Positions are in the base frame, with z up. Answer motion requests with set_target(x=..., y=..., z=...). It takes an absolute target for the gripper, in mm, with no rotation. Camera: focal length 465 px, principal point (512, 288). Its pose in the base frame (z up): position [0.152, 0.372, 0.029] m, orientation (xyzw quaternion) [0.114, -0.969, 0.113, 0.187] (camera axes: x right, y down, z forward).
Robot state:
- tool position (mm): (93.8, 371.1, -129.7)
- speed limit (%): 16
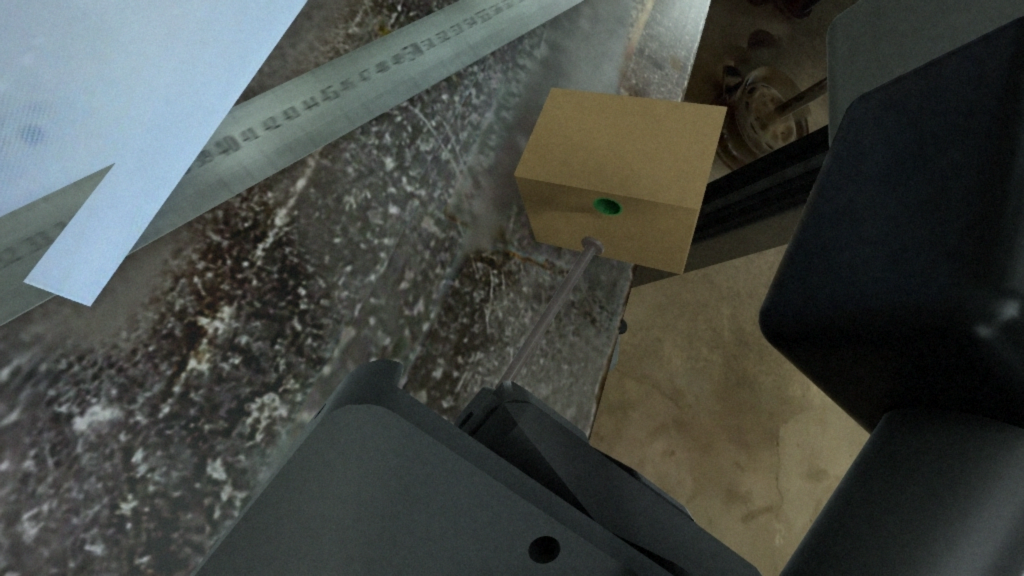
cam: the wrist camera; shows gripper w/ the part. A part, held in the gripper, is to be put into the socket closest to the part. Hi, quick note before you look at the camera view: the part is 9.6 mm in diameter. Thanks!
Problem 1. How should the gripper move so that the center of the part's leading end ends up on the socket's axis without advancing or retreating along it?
set_target(x=93.9, y=371.1, z=-128.7)
